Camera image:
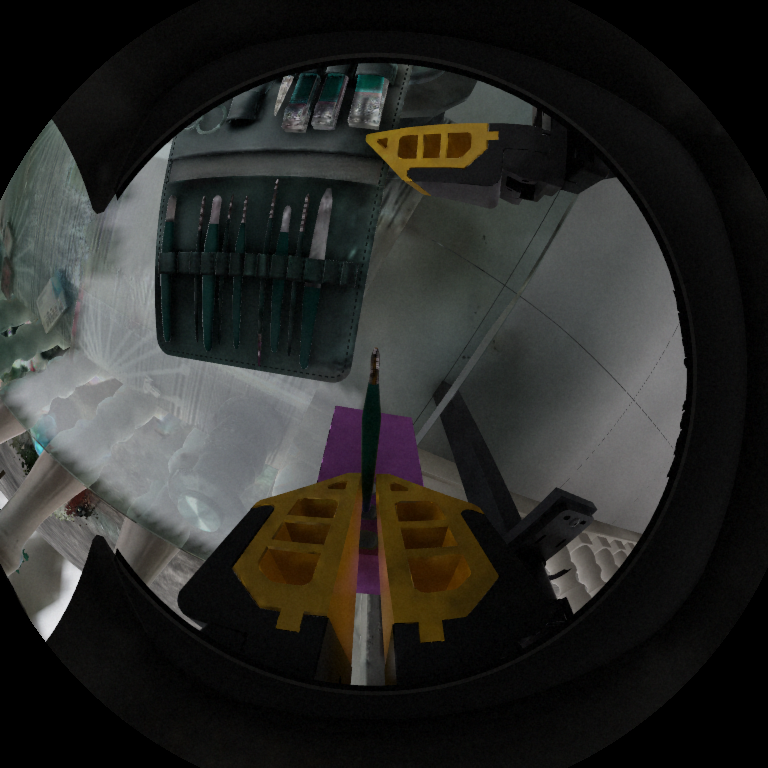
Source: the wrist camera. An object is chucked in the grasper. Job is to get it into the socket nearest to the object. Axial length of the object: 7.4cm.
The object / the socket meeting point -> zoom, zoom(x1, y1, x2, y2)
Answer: zoom(310, 440, 420, 550)
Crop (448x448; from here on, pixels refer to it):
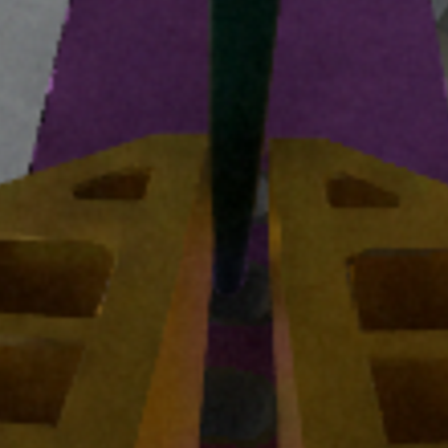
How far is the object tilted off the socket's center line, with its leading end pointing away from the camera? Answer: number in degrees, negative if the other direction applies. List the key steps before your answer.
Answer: If it were straight, the object would be seen about 40° from end-on
It's seen about 26° from end-on
Its tail end leans 40 - 26 = 14° nearer to the camera, so its leading end points further from the camera
Final answer: 14
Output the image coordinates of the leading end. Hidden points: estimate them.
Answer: (227, 290)
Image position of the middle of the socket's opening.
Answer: (227, 290)
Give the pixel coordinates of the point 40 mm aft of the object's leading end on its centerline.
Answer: (243, 40)
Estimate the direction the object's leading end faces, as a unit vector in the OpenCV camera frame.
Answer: [-0.08, 0.78, 0.63]
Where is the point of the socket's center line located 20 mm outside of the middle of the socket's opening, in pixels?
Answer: (261, 150)
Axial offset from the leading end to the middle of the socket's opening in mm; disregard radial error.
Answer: 2.2 mm
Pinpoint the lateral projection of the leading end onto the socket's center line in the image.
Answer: (230, 276)
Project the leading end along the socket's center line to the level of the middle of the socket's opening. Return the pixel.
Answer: (224, 304)
